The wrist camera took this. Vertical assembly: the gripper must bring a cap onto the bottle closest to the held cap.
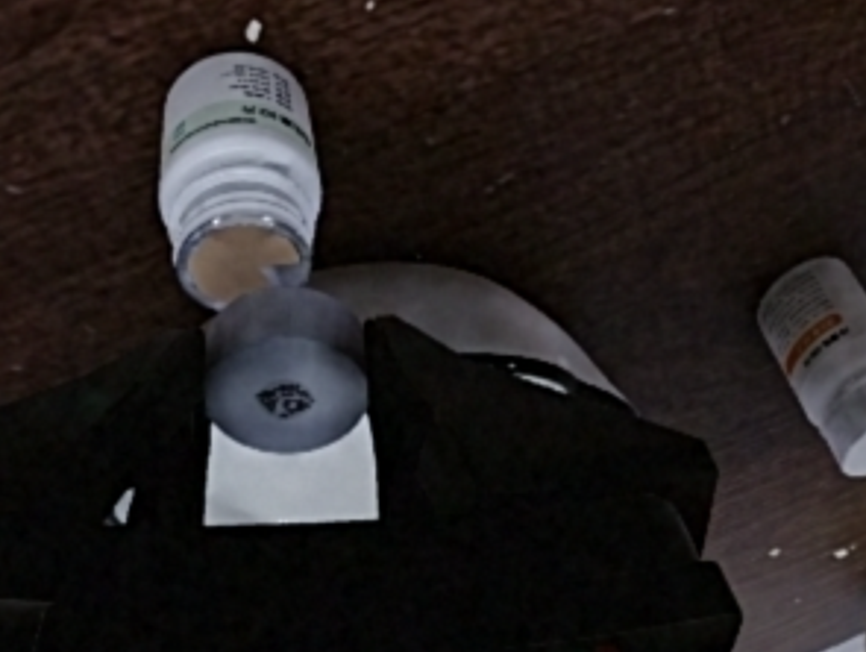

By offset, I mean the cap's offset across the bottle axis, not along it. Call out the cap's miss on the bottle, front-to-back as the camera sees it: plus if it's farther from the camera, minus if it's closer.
+5.8 mm
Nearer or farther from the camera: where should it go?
nearer
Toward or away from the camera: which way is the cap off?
Away from the camera
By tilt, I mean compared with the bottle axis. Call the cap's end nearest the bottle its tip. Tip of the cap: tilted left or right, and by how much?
Right by 4°
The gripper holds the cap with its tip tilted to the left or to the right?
The tip is tilted to the right.
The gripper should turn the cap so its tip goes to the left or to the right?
So the tip goes to the left.
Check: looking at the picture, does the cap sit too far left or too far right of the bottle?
Too far right
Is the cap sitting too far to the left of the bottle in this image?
No
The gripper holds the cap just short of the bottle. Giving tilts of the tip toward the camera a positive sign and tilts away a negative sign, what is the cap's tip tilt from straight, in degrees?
-7°
